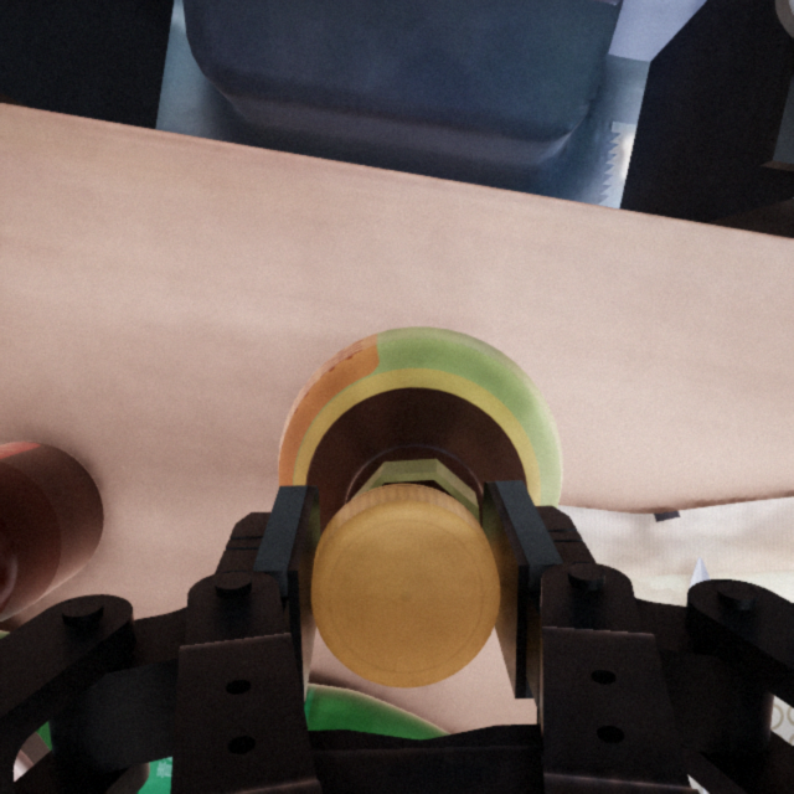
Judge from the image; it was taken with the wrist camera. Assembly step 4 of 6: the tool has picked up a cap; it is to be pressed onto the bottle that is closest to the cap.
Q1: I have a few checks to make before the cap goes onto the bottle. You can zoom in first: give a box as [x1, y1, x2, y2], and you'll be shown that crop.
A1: [210, 410, 560, 760]
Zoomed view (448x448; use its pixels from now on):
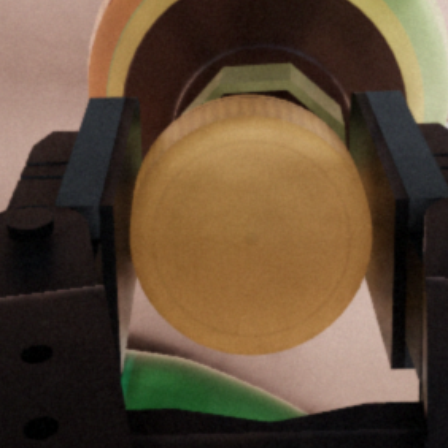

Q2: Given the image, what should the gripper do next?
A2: Swing the cap's back end 3° left and 5° away from the camera, pivoting on its leading end. Move the cap 1.3 mm right and 4.5 mm toward the camera. Then guide it straight on.
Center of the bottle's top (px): (261, 166)
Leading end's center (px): (248, 207)
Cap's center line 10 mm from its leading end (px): (250, 225)
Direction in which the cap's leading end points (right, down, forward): [-0.02, -0.04, 1.00]
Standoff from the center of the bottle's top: 5.1 mm
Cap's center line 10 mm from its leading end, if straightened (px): (245, 231)
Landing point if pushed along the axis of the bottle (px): (249, 195)
